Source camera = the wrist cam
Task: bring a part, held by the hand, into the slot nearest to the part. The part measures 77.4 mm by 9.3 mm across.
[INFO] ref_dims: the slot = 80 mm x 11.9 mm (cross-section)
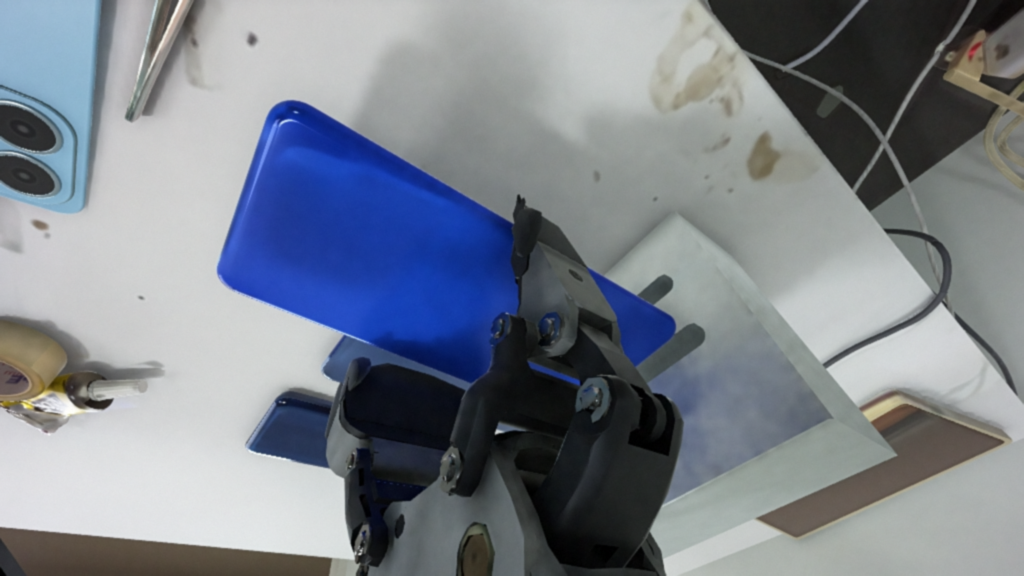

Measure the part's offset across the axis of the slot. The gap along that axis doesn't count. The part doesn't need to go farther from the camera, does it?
No, it doesn't.

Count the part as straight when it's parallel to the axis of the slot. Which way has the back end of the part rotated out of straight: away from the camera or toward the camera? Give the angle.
Away from the camera, 6°

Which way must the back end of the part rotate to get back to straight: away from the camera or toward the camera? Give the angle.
Toward the camera, 6°
